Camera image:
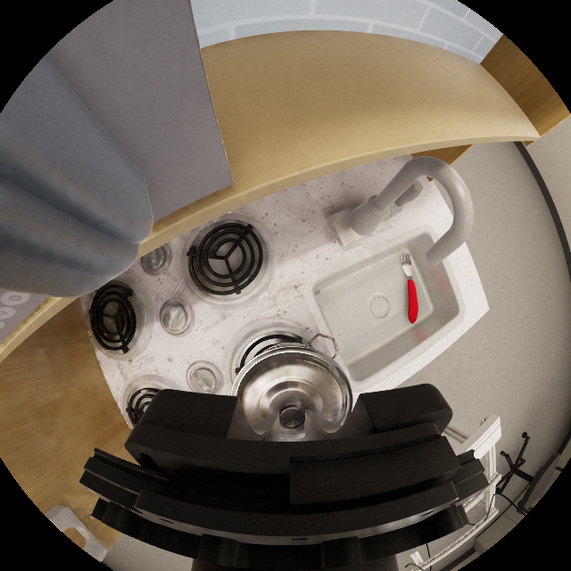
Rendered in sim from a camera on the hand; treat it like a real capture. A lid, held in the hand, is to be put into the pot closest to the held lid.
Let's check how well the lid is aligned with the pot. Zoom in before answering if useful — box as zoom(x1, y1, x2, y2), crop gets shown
zoom(190, 260, 440, 510)
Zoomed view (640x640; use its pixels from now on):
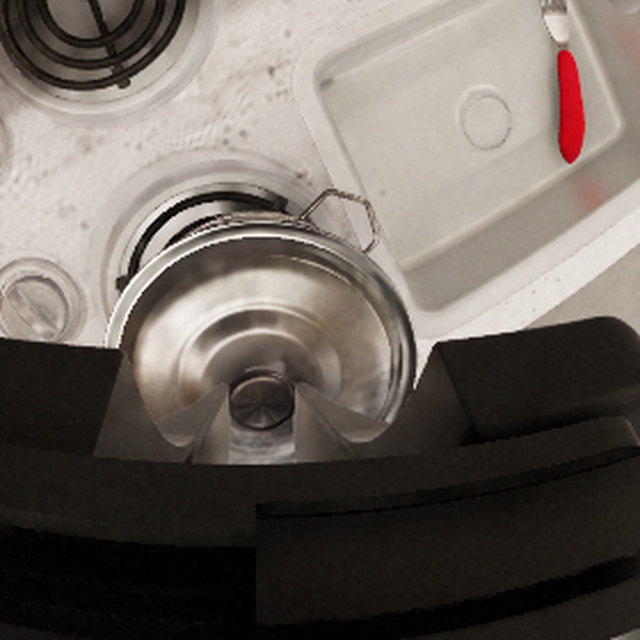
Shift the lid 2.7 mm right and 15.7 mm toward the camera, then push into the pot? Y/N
No. That move goes the wrong way. Tilt the lid's back end 4.0 degrees right, pivoting on its leading end. Move the lid 2.7 mm right and 15.7 mm away from the camera. Then slide it straight in.
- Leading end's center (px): (260, 371)
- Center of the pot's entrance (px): (255, 318)
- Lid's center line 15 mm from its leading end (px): (261, 393)
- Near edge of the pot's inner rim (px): (233, 218)
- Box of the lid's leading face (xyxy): [104, 219, 417, 496]
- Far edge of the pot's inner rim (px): (277, 408)
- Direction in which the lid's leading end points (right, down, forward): [0.02, 0.12, 0.99]
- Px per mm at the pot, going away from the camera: 2.0
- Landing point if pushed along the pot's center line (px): (242, 287)
